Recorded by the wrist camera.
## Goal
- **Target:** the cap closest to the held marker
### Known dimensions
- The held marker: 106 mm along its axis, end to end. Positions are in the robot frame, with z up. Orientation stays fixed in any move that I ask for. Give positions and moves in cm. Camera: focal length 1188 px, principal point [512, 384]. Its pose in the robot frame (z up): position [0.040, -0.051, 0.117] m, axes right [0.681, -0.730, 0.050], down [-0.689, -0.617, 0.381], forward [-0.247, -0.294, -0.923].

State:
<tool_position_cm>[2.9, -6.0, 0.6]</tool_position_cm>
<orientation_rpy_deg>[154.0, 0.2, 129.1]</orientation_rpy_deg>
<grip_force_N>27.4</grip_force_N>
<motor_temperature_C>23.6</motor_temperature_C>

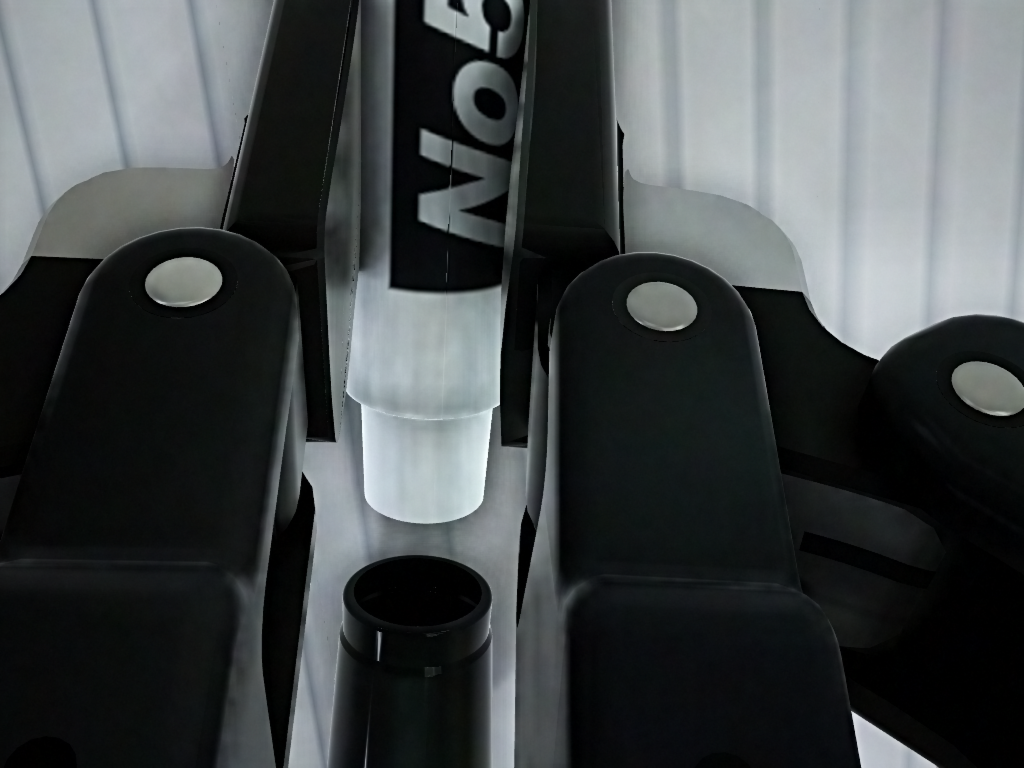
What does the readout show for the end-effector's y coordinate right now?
-6.0
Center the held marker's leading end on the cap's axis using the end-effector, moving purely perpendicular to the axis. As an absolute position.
[2.9, -6.0, 0.8]
